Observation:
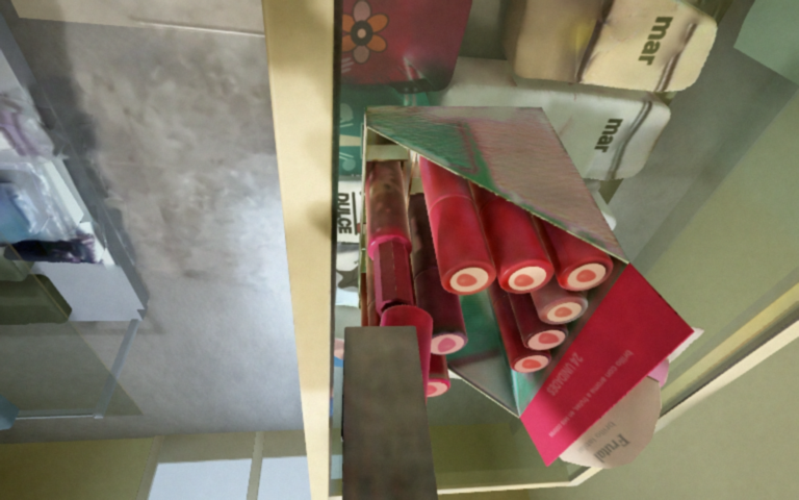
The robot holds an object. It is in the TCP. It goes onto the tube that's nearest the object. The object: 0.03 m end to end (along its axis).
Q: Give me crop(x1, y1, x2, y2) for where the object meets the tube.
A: crop(350, 260, 470, 380)
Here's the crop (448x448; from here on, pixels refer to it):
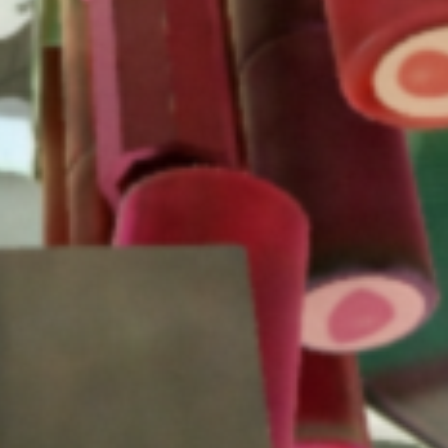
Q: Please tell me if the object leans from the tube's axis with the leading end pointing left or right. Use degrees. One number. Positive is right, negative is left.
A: +11.6
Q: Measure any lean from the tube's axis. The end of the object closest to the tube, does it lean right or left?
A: It leans right.
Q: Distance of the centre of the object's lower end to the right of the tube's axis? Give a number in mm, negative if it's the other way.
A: +3.6
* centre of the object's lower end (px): x=214, y=220
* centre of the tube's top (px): x=169, y=184
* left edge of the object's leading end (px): x=119, y=214
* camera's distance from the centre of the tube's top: 14.5 cm
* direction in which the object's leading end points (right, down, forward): [0.12, -0.73, 0.68]
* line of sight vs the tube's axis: 55.3 degrees
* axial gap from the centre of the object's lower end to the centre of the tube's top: 4.6 mm
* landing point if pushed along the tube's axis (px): x=209, y=177
